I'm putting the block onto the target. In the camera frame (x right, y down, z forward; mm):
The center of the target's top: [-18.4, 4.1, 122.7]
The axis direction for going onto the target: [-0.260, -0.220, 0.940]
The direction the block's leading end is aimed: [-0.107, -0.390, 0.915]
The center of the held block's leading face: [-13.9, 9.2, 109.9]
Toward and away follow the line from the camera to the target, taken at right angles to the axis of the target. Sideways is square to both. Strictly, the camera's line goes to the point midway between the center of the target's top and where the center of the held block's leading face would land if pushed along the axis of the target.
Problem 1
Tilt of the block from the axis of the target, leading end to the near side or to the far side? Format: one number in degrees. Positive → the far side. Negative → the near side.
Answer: -6
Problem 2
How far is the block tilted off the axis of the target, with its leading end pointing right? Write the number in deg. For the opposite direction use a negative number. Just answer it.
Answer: 12
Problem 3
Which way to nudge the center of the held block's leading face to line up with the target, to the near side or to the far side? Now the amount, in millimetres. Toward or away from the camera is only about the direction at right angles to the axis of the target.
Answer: 2.2 mm to the near side
